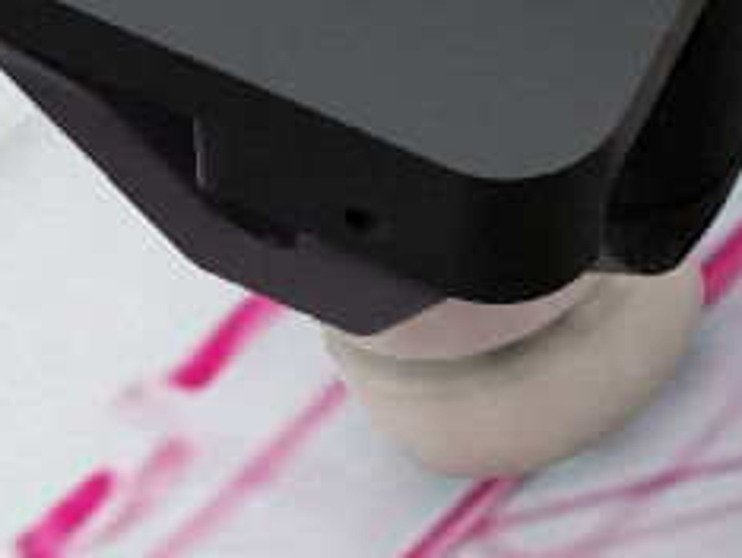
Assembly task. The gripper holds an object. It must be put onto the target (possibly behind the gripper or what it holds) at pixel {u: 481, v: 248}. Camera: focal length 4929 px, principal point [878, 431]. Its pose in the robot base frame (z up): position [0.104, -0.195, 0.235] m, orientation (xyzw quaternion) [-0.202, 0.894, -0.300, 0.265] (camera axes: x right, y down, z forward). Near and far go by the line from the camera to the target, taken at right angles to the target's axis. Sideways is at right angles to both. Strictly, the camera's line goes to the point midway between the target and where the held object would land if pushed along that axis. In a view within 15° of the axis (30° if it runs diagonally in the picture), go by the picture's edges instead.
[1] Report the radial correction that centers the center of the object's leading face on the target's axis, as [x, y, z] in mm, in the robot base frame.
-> [0.9, -0.7, 0.0]
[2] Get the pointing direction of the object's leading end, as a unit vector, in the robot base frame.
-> [0.29, -0.06, -0.96]
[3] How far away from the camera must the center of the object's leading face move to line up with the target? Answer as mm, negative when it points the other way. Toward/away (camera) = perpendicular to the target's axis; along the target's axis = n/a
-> 1.1
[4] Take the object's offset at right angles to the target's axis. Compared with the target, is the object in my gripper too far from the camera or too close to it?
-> It's too close to the camera.
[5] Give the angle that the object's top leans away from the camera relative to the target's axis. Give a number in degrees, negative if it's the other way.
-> -16.1
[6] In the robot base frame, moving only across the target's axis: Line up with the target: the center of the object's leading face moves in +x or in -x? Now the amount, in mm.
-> +x, 0.9 mm
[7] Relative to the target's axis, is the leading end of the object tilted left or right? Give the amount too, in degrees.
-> left, 5.6°
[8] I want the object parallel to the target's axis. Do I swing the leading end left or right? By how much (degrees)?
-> right, 5.6°
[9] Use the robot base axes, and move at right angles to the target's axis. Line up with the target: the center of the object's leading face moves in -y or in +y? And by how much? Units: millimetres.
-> -y, 0.7 mm
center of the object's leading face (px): [453, 204]
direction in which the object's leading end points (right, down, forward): [0.15, 0.51, 0.85]
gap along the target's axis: 5.6 mm
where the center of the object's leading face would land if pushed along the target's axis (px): [485, 257]
